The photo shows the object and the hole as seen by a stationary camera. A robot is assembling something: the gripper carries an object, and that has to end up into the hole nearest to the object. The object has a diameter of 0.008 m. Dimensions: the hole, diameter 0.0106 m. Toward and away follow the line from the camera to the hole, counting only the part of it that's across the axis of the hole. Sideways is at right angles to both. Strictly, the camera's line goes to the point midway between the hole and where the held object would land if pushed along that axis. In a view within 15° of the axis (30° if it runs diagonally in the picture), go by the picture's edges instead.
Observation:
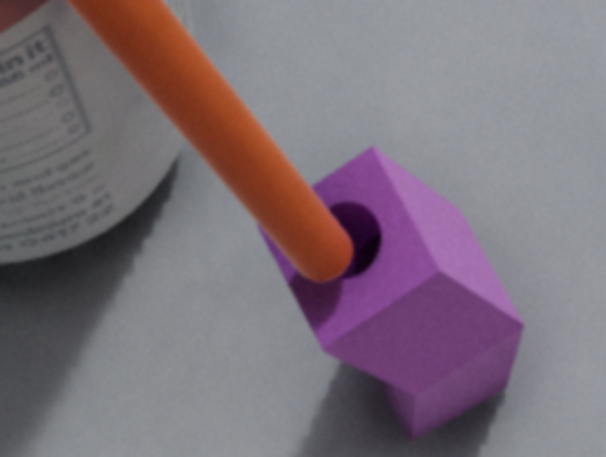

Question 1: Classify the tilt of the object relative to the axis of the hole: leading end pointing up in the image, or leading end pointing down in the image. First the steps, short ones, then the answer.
Leading end at (325, 255)
50 mm back along its center line: (149, 42)
If it were straight, that would be at (127, 140)
The difference has a component of 96.0 px up in the image
At about 9.14 px/mm, that's 96.0 / 9.14 = 10.5 mm
Its rear end leans asin(10.5 / 50) = 12° that way, so its leading end points down in the image
Answer: Down

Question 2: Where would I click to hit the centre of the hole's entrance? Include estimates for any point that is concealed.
(344, 240)

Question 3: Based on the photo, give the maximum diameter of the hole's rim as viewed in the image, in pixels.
80

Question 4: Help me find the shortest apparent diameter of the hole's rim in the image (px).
71

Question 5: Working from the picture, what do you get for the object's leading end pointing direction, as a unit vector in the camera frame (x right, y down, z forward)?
[0.21, 0.35, 0.91]

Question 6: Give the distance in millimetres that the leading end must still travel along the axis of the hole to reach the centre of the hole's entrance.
3.7 mm

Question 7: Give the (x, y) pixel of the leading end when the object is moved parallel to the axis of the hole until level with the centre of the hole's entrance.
(337, 262)

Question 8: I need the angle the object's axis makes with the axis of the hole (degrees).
13
